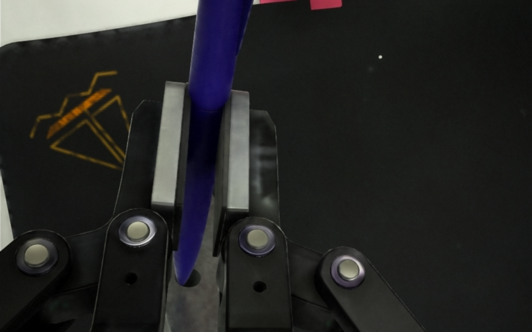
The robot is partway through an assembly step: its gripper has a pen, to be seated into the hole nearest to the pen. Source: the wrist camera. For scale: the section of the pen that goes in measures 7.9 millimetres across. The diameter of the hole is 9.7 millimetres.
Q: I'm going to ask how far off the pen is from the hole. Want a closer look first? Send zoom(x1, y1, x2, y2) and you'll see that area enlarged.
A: zoom(110, 202, 240, 332)
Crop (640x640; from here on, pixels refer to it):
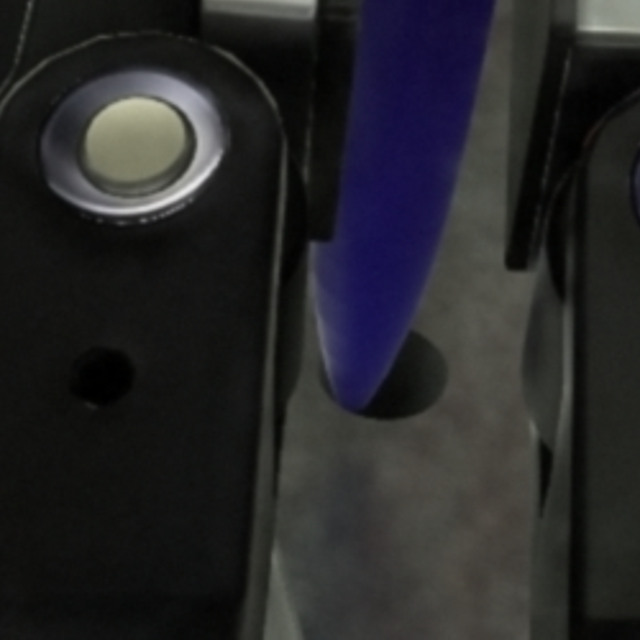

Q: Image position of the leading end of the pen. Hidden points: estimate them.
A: [352, 397]

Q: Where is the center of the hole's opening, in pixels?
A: [383, 371]

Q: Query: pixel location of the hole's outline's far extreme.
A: [389, 324]

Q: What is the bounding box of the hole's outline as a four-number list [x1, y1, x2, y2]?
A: [317, 324, 447, 420]

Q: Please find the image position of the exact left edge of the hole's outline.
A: [317, 362]

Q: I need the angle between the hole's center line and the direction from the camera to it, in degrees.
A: 44°

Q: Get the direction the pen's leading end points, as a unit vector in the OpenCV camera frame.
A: [-0.18, 0.67, 0.72]

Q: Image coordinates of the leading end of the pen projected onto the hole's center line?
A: [387, 343]

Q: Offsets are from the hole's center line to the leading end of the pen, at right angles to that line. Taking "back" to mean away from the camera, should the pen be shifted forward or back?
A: back

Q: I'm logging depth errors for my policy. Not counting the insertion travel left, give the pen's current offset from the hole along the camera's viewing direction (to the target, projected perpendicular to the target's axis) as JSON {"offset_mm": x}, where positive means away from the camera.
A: {"offset_mm": -6}

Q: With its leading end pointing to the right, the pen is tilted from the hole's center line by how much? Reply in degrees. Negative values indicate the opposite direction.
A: 0

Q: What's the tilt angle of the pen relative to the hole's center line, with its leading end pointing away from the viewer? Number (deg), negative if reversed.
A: +13

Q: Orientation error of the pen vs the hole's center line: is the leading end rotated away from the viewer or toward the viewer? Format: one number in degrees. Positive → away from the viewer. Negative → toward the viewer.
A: +13
